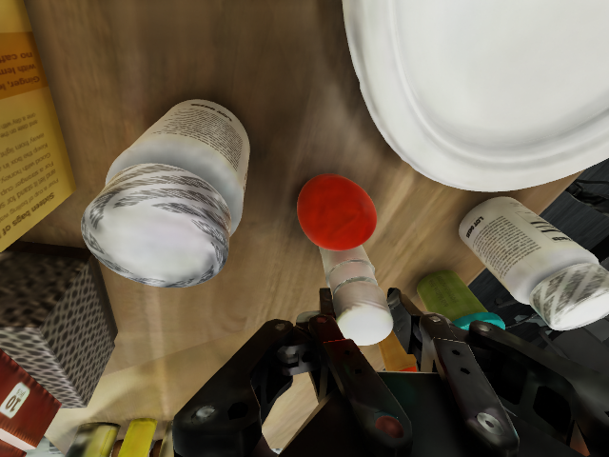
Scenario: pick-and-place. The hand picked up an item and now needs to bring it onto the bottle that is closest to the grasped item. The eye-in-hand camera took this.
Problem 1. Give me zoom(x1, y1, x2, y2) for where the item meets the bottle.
zoom(320, 240, 420, 340)
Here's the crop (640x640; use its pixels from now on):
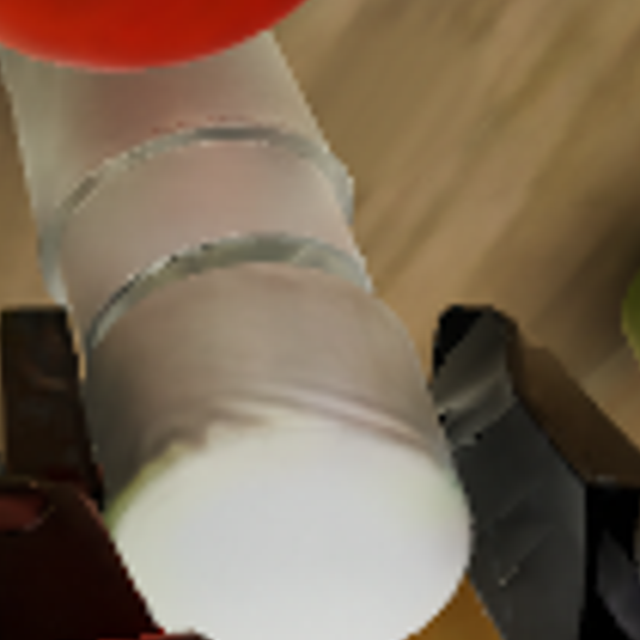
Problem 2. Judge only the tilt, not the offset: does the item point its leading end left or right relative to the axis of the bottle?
Right
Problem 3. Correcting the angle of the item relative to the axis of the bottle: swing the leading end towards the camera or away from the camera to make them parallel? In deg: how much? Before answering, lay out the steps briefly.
Leading end at [247, 393]
20 mm back along its center line: [288, 564]
If it were straight, that would be at [310, 586]
The difference has a component of 22.0 px towards the camera
At about 5.71 px/mm, that's 22.0 / 5.71 = 3.9 mm
Its back end leans asin(3.9 / 20) = 11° that way, so its leading end points away from the camera
Answer: Towards, 11°
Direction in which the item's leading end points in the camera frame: [0.01, -0.49, 0.87]
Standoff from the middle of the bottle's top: 5.9 mm
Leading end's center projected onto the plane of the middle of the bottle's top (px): [231, 343]
